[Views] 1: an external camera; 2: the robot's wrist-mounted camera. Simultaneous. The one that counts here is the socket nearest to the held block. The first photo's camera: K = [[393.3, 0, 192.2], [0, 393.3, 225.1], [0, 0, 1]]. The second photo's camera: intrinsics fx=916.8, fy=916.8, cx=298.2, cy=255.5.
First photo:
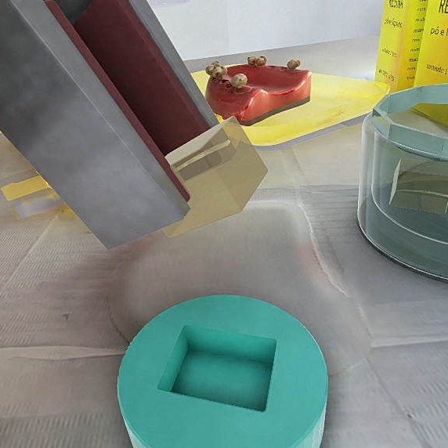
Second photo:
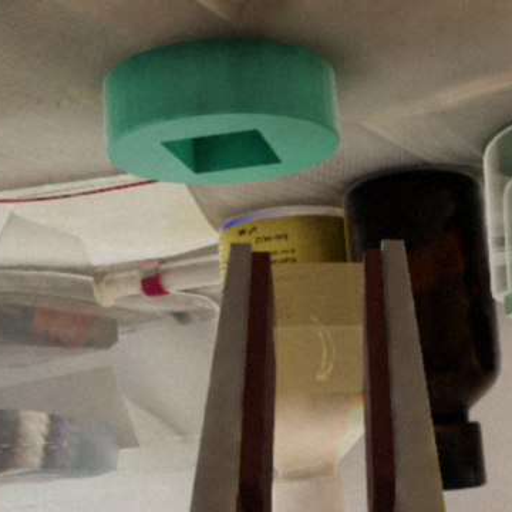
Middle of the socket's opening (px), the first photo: x=219, y=363
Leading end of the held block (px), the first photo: x=218, y=205
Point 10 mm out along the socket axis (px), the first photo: x=215, y=330
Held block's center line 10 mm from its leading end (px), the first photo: x=192, y=167
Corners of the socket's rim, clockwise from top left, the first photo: x=183, y=324, x=277, y=339, x=265, y=412, x=155, y=389
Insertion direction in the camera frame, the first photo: [0.11, 0.85, 0.52]
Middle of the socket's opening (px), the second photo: x=224, y=153
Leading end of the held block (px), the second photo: x=318, y=297
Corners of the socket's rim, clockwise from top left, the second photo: x=159, y=142, x=257, y=129, x=282, y=162, x=195, y=174
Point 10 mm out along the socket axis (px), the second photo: x=227, y=202
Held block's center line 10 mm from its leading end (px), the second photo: x=318, y=342
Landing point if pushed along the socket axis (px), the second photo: x=304, y=139
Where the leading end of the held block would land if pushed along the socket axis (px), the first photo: x=227, y=310
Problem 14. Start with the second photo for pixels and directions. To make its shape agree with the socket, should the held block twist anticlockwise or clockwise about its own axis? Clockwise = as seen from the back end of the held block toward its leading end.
Anticlockwise
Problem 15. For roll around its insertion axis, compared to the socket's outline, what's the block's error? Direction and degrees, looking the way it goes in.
Clockwise 11°
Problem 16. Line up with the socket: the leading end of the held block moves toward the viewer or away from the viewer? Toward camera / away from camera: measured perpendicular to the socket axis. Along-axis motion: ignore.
Away
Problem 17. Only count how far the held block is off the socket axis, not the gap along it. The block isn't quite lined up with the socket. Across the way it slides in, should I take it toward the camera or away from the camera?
away
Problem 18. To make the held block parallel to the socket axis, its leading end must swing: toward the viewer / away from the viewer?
Toward
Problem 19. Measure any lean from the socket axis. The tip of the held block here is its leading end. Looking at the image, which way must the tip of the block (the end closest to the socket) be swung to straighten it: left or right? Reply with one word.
left
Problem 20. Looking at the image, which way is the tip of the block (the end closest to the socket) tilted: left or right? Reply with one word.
right
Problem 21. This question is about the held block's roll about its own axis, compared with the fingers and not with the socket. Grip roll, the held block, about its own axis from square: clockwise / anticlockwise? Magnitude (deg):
Clockwise, 1°
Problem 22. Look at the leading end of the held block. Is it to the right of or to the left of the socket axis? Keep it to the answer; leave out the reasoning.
Right
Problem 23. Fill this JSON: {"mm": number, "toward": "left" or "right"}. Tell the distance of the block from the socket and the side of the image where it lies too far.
{"mm": 15.7, "toward": "right"}
